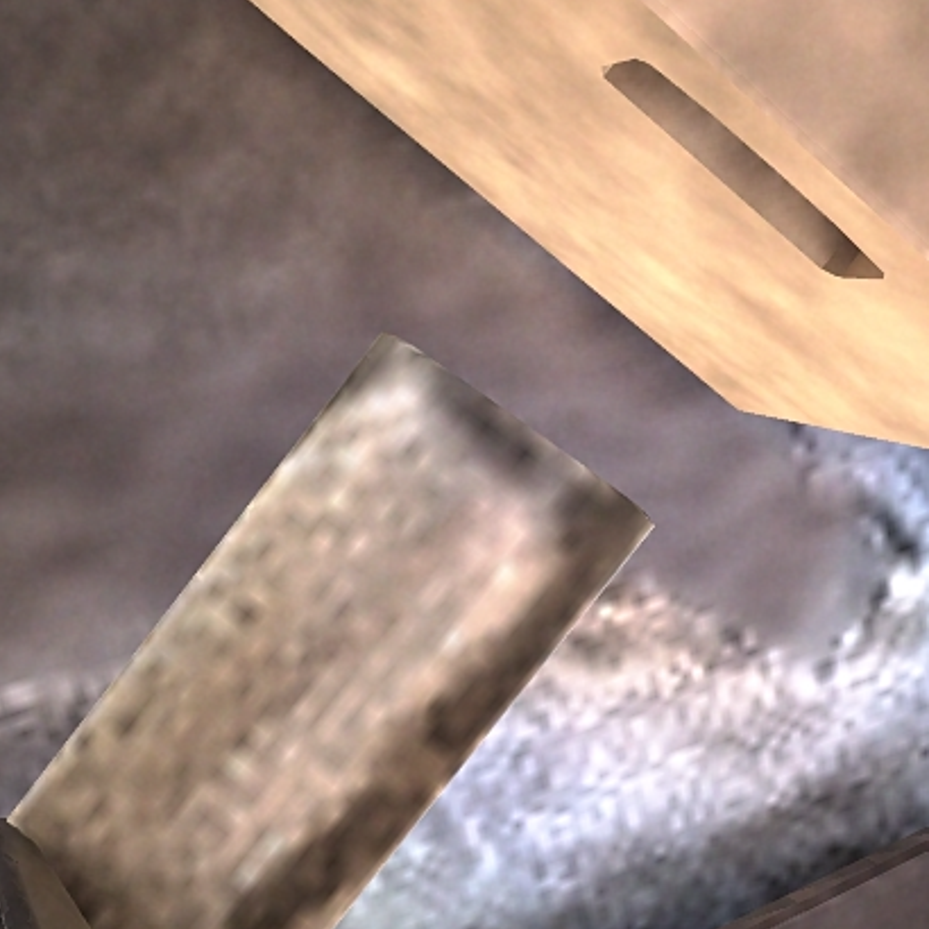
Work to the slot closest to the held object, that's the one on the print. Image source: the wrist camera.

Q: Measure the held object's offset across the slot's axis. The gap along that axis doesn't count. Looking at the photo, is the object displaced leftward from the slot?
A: Yes
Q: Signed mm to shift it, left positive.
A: -1.8 mm
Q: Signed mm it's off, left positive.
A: 1.8 mm
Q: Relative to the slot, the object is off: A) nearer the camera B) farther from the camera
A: B
